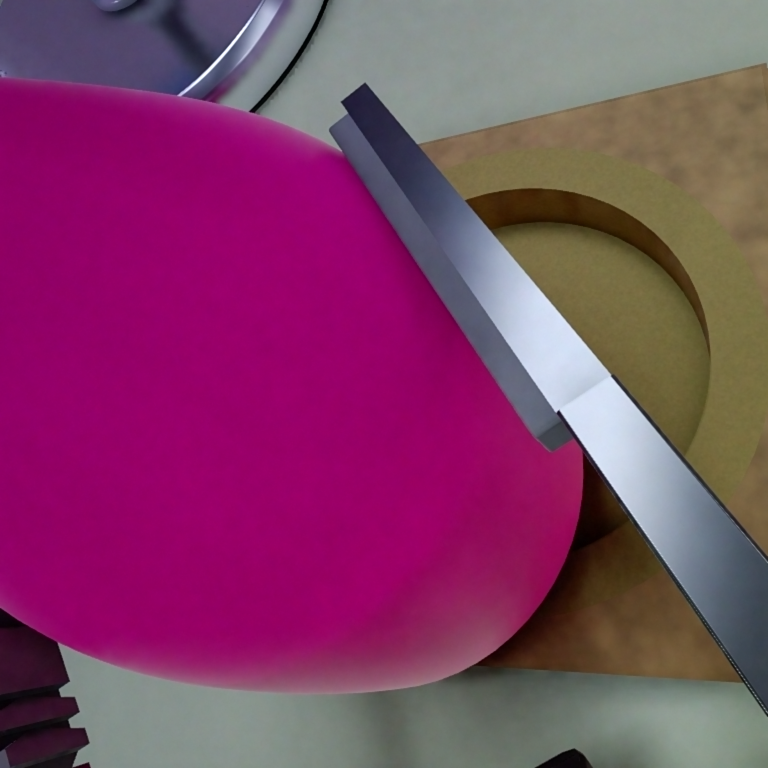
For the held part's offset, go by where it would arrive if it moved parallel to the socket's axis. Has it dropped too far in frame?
Yes
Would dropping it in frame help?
No
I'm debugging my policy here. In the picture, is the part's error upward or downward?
Downward
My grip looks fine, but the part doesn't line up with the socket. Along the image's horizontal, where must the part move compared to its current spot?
To the right of it.
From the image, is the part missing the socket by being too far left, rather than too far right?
Yes
